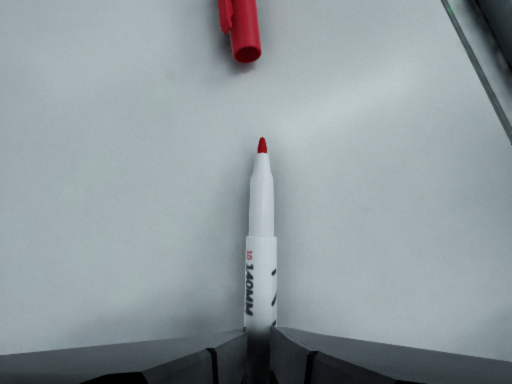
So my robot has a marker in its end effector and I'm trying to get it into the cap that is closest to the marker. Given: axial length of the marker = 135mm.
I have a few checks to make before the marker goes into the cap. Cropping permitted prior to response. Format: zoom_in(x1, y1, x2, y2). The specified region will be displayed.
zoom_in(160, 0, 420, 260)
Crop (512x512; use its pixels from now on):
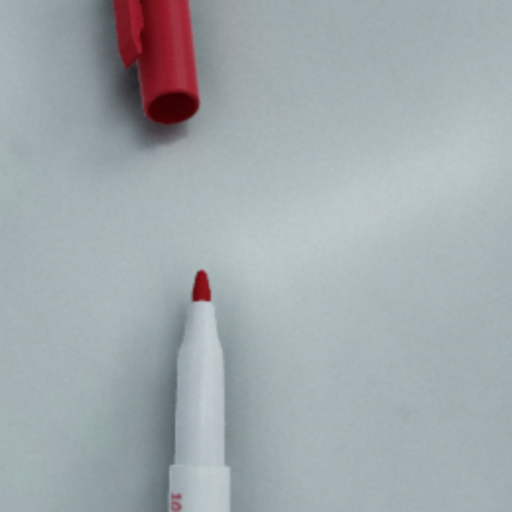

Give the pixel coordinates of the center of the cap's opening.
x=172, y=108

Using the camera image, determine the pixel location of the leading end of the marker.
x=201, y=270

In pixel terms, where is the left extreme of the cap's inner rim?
x=147, y=112

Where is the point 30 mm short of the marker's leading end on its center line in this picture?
x=200, y=435

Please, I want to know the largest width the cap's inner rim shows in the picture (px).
49 px

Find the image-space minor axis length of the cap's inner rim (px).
30 px

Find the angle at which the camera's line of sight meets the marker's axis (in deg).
66 degrees

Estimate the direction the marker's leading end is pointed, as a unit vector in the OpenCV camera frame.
[0.01, -0.98, 0.18]

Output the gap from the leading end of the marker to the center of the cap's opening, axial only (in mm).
31.9 mm

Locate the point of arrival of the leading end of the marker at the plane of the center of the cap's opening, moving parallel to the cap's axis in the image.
x=179, y=98

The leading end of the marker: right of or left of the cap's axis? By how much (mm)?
right, 1.7 mm

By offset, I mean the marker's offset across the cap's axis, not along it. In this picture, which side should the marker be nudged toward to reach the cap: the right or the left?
It should be nudged toward the left.

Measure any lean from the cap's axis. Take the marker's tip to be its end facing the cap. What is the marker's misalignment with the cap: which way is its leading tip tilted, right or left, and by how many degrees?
Right, 7 degrees

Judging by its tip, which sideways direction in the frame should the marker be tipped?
Left

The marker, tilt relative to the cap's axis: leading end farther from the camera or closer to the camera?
farther

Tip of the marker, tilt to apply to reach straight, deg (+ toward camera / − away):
10°

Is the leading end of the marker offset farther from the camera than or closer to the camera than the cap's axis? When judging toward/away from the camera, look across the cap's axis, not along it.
closer

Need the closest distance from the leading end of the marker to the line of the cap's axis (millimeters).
3.2 mm
